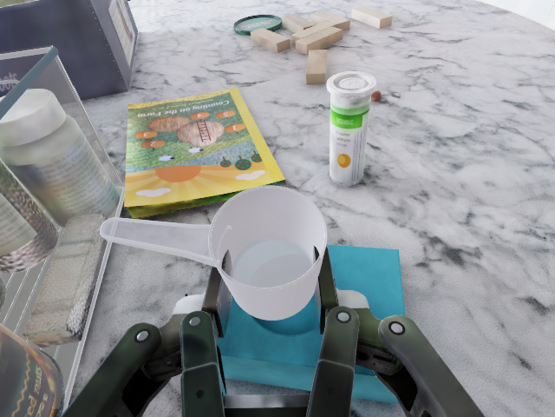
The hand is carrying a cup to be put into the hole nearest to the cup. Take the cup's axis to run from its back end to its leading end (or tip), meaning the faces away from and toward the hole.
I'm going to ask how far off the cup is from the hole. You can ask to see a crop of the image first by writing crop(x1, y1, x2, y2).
crop(160, 180, 380, 400)
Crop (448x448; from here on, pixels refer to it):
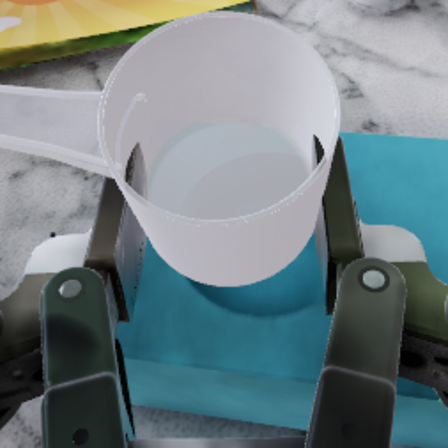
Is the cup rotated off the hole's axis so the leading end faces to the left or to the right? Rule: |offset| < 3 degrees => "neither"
neither
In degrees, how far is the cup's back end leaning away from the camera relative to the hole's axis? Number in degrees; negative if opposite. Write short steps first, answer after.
Leading end at (230,197)
30 mm back along its center line: (223,147)
If it were straight, that would be at (216,120)
The difference has a component of 24.9 px nearer to the camera
At about 3.6 px/mm, that's 24.9 / 3.6 = 6.9 mm
Its back end leans asin(6.9 / 30) = 13° that way, so its leading end points further from the camera
So: -13
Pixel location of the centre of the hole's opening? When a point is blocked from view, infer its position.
(266,227)
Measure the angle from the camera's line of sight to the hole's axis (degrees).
31
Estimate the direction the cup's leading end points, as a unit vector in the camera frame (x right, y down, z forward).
[0.04, 0.53, 0.85]
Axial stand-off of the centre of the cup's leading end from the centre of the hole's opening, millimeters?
16.0 mm
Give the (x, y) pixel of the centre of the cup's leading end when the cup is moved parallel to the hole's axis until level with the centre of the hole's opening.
(236,231)
